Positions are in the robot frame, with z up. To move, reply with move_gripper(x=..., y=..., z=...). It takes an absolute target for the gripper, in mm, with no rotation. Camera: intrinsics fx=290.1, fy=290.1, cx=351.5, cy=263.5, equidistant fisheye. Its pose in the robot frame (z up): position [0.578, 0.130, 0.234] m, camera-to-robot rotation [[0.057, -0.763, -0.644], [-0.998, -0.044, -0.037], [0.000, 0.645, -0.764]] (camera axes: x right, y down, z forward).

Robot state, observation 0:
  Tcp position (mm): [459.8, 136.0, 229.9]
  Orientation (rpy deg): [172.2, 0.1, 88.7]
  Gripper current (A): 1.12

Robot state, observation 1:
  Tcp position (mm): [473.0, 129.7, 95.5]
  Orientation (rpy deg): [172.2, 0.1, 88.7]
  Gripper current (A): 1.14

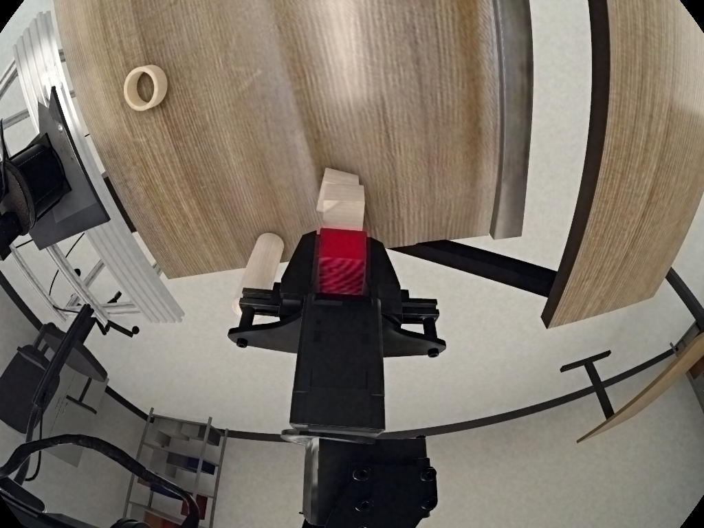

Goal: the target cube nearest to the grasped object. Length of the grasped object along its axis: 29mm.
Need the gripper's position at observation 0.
[459.8, 136.0, 229.9]
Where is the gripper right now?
[473.0, 129.7, 95.5]
